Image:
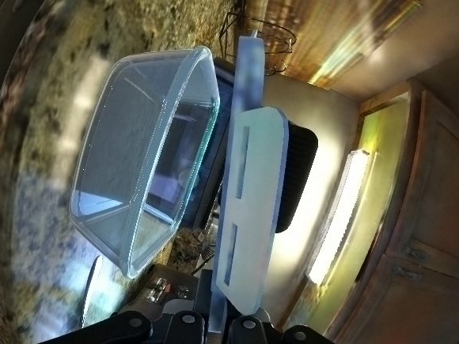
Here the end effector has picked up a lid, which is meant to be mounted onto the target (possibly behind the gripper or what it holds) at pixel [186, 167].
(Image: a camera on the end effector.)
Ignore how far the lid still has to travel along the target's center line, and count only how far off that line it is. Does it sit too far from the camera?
No.
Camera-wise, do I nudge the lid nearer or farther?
farther
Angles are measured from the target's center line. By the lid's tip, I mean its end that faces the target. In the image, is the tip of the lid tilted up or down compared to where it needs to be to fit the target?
down
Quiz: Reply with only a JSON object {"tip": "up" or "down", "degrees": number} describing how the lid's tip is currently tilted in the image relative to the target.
{"tip": "down", "degrees": 12.9}
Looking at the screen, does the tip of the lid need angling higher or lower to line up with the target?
Higher
